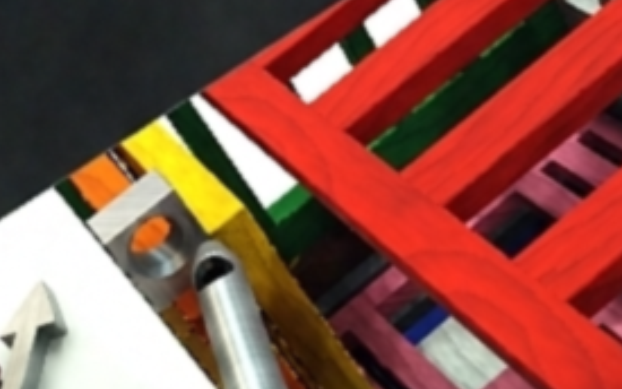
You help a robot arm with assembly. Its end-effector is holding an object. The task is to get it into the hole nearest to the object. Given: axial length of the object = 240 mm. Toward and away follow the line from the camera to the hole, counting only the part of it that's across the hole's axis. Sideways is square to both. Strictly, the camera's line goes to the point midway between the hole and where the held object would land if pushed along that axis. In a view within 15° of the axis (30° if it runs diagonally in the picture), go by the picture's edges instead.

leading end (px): (210, 251)
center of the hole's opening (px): (161, 245)
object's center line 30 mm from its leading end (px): (249, 368)
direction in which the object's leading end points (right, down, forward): [-0.23, -0.50, 0.83]
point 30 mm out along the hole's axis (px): (243, 338)
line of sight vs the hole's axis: 35°
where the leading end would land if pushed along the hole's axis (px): (198, 238)
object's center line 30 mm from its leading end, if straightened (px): (299, 346)
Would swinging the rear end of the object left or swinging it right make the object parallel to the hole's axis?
right
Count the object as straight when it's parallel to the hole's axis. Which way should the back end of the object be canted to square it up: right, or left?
It should be canted right.
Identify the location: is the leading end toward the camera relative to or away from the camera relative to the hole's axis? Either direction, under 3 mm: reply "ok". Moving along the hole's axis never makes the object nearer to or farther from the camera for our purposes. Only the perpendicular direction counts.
away
